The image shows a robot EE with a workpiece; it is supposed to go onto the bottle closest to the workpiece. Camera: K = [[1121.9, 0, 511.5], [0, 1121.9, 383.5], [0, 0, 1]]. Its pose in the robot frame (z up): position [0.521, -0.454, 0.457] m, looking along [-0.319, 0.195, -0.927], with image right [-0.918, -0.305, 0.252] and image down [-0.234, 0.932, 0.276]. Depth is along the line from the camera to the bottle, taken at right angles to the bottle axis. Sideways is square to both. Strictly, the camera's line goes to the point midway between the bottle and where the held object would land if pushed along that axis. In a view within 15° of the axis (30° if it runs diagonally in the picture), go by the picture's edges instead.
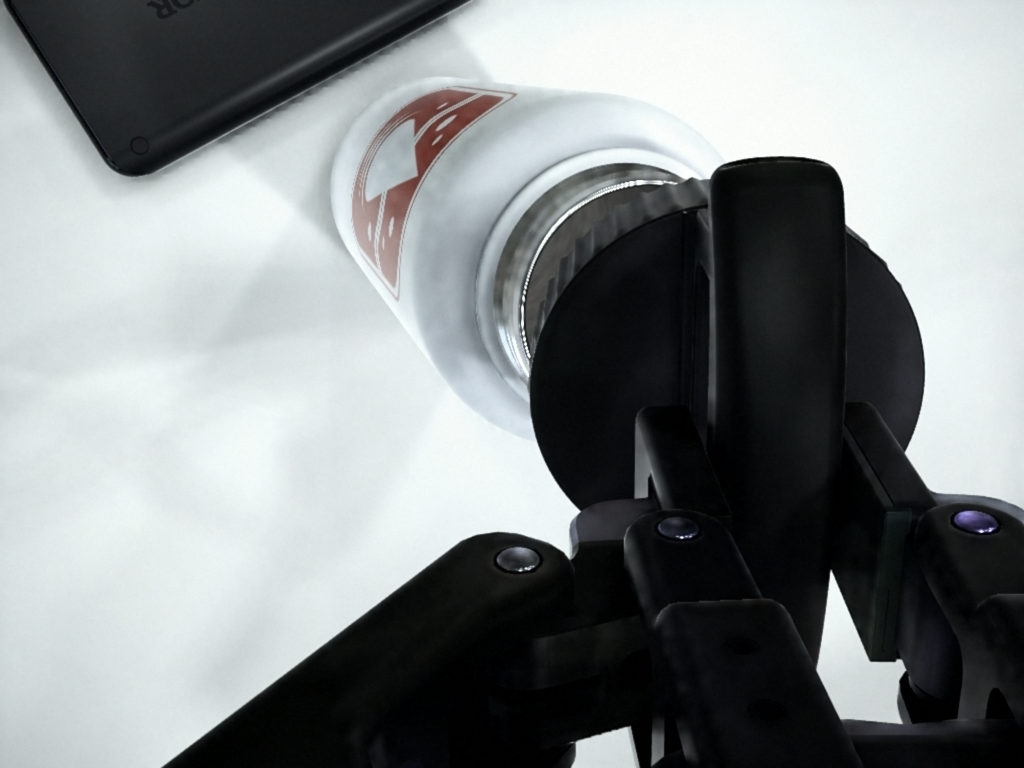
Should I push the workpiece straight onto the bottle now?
Not yet. Swing the workpiece's tail end 13.9 degrees up in the image and 10.8 degrees away from the camera, pivoting on its leading end. Then push it straight on.
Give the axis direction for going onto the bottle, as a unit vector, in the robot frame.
[0.00, 0.00, -1.00]
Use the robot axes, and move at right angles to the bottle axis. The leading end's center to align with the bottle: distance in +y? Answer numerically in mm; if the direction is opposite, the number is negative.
-0.3
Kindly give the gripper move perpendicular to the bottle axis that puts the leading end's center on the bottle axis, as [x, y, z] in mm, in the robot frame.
[-0.2, -0.3, 0.0]
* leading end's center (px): [709, 349]
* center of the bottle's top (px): [642, 308]
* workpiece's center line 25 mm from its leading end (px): [728, 402]
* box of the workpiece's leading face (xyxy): [532, 174, 888, 505]
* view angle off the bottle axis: 24.7 degrees
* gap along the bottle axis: 36.5 mm
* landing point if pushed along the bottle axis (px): [641, 309]
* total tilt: 17.5 degrees
